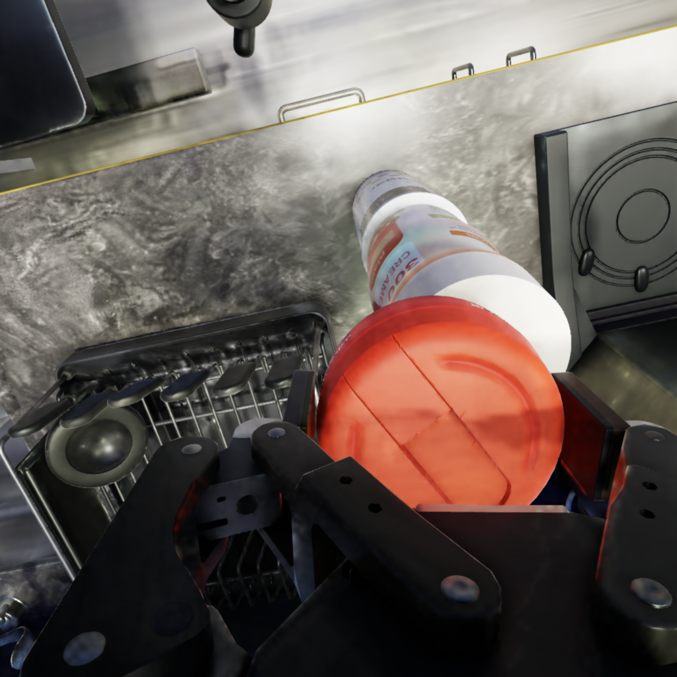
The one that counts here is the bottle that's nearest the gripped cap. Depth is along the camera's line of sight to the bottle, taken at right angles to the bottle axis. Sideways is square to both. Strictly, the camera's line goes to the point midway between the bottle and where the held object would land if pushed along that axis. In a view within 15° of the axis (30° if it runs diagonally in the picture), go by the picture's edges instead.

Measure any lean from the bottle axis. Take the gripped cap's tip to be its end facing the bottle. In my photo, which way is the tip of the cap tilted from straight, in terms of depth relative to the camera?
Away from the camera

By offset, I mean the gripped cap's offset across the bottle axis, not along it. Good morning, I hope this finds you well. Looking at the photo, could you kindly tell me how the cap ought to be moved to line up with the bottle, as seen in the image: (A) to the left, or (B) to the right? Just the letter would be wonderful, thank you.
B

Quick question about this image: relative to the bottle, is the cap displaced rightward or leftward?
It's displaced leftward.

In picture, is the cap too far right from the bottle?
No
